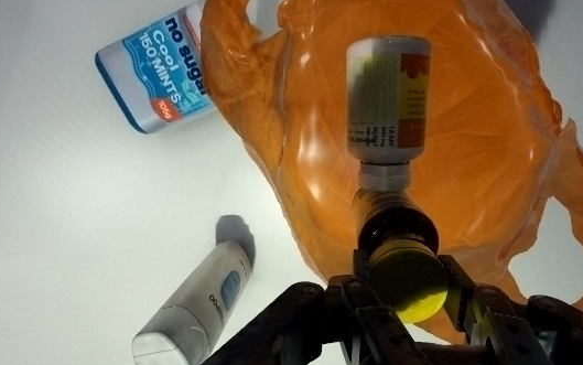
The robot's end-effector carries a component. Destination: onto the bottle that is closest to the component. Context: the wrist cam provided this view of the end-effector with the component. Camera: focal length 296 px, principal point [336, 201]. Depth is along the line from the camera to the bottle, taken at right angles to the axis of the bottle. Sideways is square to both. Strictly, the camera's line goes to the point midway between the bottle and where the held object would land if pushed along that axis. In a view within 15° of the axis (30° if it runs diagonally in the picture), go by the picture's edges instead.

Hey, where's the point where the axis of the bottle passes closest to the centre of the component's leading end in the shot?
[409, 269]
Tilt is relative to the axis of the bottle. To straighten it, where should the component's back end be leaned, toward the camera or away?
It should be leaned away from the camera.
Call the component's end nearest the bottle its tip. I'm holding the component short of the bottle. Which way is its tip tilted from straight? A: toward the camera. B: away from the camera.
B
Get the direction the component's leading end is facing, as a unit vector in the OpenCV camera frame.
[0.03, -0.25, 0.97]
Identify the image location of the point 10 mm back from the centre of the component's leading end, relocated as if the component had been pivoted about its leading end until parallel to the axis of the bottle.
[406, 285]
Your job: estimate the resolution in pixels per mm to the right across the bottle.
1.9
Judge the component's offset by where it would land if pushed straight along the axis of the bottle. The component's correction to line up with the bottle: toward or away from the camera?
Toward
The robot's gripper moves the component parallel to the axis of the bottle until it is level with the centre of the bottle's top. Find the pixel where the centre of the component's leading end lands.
[400, 270]
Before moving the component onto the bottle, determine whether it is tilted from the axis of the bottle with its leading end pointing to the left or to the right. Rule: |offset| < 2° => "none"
none
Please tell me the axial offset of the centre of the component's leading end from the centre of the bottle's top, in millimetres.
3.8
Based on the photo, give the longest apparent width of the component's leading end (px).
76
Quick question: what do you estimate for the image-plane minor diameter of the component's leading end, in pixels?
67
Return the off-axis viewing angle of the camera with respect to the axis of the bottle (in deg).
32.1
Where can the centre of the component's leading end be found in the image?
[402, 274]
